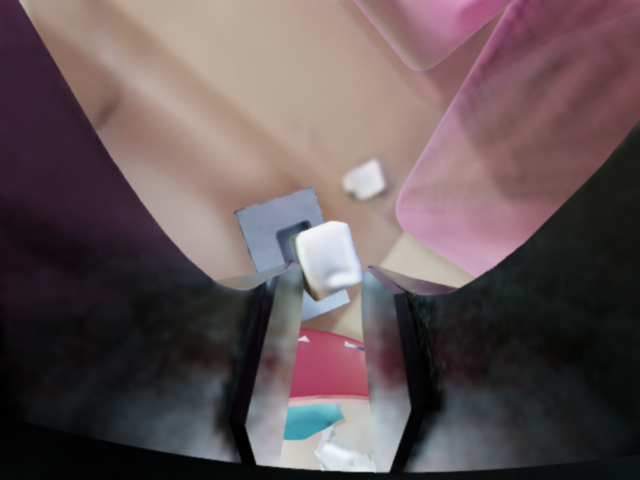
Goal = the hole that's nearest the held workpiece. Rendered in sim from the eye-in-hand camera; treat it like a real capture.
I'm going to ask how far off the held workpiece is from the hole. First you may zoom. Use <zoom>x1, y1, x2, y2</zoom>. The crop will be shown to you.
<zoom>240, 180, 370, 310</zoom>
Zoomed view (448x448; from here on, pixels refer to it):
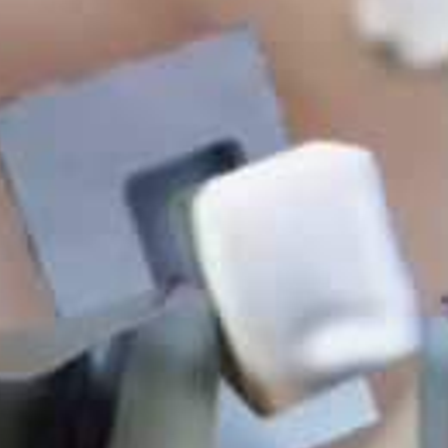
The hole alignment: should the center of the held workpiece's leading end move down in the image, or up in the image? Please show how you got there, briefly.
Leading end at x=277, y=263, hole at x=202, y=226
Gap along the axis ≈ 58.6 mm
Pushed straight in, it lands at x=181, y=215
Its miss has a component of 11.1 px up in the image
Scale that way ≈ 6.37 px/mm
Offset = 11.1 / 6.37 = 1.7 mm
=> down
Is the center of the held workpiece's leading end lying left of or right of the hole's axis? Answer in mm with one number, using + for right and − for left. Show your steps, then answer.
Leading end at x=277, y=263, hole at x=202, y=226
Gap along the axis ≈ 58.6 mm
Pushed straight in, it lands at x=181, y=215
Its miss has a component of 21.2 px left
Scale that way ≈ 6.3 px/mm
Offset = 21.2 / 6.3 = 3.4 mm
=> -3.4
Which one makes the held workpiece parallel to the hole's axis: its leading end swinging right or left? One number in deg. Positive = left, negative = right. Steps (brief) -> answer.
Leading end at x=277, y=263
10 mm back along its center line: x=302, y=276
If it were straight, that would be at x=302, y=275
The difference has a component of 0.8 px left
At about 9.56 px/mm, that's 0.8 / 9.56 = 0.1 mm
Its back end leans asin(0.1 / 10) = 1° that way, so its leading end points right
=> 1
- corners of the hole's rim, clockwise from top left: x=116, y=177, x=238, y=134, x=284, y=272, x=165, y=317
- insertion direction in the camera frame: [-0.25, -0.08, 0.96]
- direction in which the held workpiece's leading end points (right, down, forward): [-0.25, -0.08, 0.97]
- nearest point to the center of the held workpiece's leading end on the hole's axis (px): x=306, y=277
